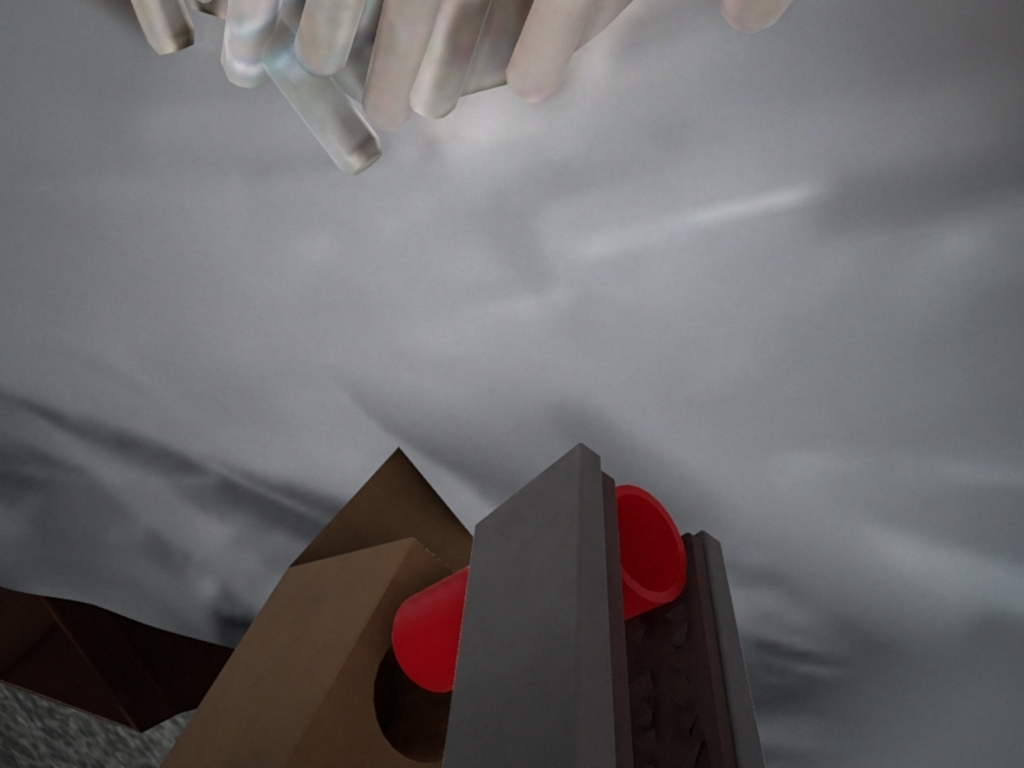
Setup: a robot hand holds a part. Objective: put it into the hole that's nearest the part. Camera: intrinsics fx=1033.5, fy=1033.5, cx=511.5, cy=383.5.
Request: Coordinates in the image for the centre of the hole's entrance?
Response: (430,693)

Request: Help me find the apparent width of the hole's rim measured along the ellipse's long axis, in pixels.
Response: 137 px

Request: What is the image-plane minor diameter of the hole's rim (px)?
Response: 110 px

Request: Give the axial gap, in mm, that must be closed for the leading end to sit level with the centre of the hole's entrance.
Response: 4.6 mm

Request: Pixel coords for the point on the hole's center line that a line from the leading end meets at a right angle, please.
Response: (447,692)

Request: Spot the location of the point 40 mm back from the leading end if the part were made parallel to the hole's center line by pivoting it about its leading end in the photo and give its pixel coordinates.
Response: (609,625)

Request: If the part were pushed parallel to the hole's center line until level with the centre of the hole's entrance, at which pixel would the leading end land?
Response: (413,645)

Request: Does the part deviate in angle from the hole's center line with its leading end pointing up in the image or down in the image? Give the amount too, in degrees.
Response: down, 12.8°

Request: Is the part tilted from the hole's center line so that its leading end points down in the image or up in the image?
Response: down

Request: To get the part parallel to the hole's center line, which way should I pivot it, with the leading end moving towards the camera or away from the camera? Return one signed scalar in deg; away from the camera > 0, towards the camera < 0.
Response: 6.2

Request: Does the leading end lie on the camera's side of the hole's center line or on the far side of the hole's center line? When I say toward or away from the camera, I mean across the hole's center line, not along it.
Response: camera's side

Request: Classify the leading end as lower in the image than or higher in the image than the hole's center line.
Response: higher

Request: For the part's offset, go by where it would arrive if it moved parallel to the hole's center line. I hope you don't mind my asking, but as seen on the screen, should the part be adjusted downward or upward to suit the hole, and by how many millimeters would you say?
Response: Downward, 7.3 mm
